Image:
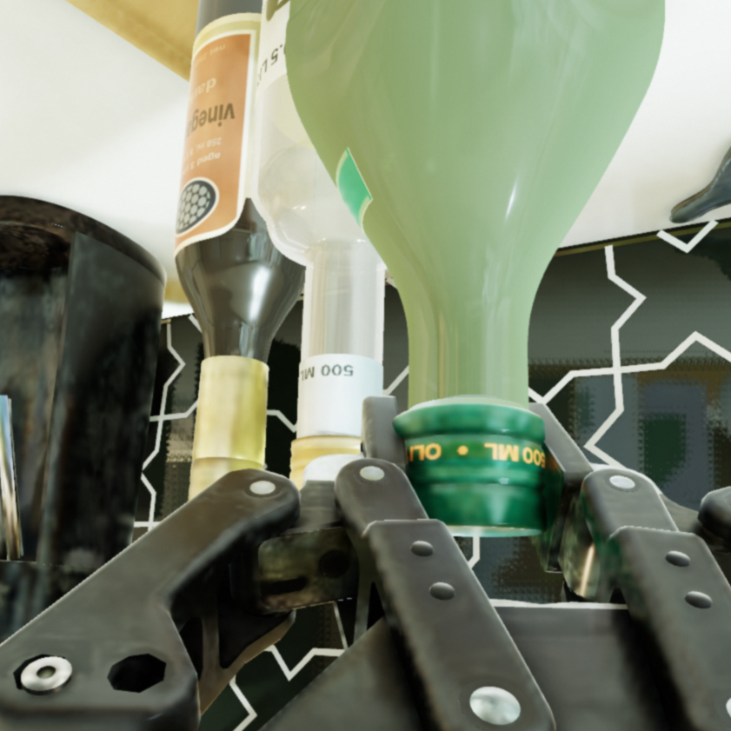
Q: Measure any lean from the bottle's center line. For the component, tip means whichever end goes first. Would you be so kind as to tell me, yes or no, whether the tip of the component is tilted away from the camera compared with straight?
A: No
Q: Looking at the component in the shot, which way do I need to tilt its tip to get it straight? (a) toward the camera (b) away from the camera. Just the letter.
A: b
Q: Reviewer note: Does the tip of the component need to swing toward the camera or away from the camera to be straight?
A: The tip needs to swing 1.7° away from the camera.
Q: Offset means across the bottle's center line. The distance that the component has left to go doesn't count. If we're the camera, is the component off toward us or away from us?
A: toward us
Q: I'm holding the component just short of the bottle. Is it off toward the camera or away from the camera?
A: It's off toward the camera.
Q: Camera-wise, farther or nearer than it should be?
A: Nearer
